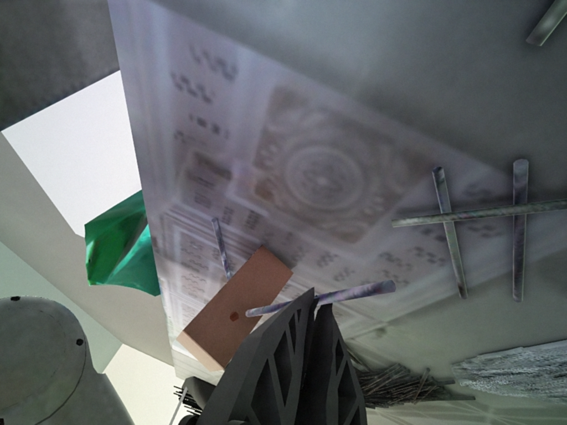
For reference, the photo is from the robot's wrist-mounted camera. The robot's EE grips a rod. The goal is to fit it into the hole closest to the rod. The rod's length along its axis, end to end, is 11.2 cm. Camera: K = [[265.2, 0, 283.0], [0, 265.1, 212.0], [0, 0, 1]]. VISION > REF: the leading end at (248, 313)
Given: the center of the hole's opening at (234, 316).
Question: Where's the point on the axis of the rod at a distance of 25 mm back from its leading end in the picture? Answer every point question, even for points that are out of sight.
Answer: (267, 309)

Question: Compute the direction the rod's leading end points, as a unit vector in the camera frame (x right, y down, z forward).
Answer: [-0.57, 0.37, 0.73]

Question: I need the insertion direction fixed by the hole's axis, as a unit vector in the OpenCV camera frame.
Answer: [-0.41, 0.49, 0.77]

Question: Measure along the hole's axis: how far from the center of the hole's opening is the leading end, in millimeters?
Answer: 21.5 mm

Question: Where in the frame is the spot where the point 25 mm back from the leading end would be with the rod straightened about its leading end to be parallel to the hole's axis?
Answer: (261, 305)

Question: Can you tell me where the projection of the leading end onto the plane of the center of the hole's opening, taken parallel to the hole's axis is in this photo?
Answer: (239, 319)

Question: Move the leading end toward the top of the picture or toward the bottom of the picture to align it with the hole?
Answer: Up

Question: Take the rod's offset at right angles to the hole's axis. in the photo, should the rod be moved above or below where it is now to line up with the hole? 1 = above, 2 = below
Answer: 1

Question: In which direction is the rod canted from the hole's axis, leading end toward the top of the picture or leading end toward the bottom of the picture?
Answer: Up

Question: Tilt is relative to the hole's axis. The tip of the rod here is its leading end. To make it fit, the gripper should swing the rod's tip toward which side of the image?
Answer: Right

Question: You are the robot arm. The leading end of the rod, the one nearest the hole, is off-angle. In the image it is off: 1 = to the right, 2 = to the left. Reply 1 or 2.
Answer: 2

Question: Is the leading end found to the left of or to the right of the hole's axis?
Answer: Right
